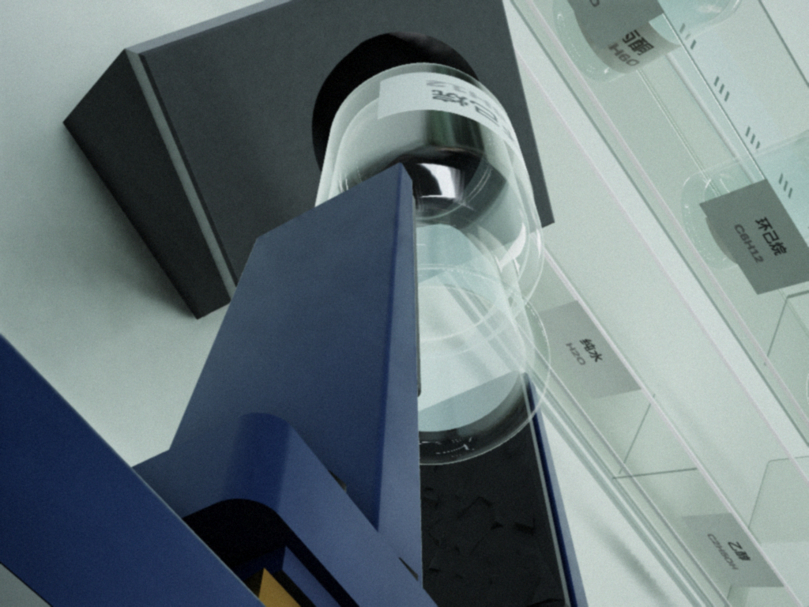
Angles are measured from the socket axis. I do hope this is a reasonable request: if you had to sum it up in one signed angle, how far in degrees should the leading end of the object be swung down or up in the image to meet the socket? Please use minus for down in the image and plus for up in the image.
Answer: -19.6°
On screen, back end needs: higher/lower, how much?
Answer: Higher, 19.6°
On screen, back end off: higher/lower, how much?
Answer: Lower, 19.6°
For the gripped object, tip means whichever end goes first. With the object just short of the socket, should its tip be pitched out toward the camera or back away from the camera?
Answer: Out toward the camera
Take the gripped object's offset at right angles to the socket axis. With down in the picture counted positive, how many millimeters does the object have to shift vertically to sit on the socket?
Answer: -3.2 mm
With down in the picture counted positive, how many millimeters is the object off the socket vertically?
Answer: 3.2 mm
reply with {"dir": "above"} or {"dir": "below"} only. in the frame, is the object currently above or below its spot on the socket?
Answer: {"dir": "below"}
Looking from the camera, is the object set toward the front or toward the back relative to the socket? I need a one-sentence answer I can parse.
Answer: It is set toward the back.
